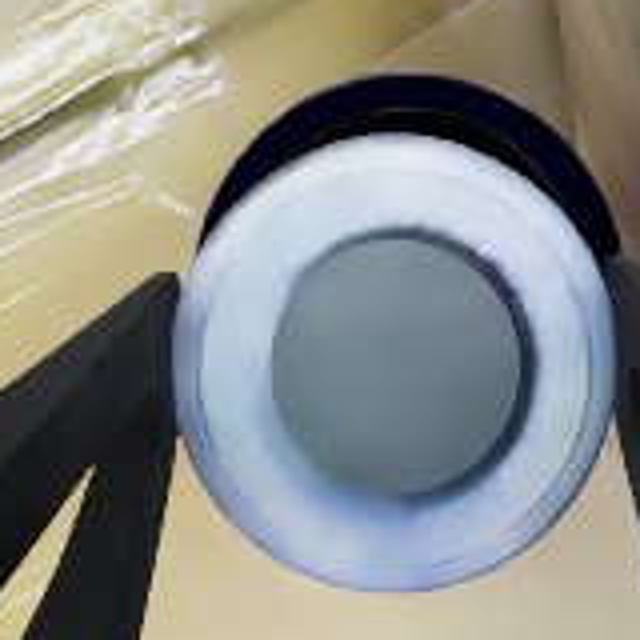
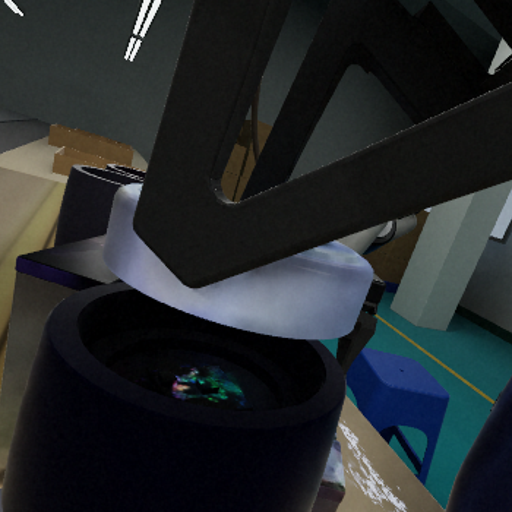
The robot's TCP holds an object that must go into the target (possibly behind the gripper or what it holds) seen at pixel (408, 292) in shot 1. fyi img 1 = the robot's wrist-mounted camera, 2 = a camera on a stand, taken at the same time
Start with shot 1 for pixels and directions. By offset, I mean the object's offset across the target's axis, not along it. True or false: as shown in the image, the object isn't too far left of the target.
False
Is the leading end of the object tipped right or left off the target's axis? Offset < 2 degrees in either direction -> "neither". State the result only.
neither
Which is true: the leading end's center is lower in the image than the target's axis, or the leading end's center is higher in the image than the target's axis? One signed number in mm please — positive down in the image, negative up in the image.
2.7
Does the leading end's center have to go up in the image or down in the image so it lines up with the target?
up
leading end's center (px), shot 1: [393, 335]
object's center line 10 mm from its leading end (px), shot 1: [394, 356]
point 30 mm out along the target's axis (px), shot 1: [410, 342]
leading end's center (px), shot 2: [237, 281]
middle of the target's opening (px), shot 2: [213, 336]
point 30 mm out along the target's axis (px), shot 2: [245, 226]
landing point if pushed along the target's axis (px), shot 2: [219, 343]
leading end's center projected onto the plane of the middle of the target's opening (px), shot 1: [394, 308]
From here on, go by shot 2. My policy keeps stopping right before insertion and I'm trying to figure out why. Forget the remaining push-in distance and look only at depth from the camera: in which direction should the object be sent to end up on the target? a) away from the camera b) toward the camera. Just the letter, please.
a
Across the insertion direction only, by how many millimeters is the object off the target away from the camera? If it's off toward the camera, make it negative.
-2.9 mm
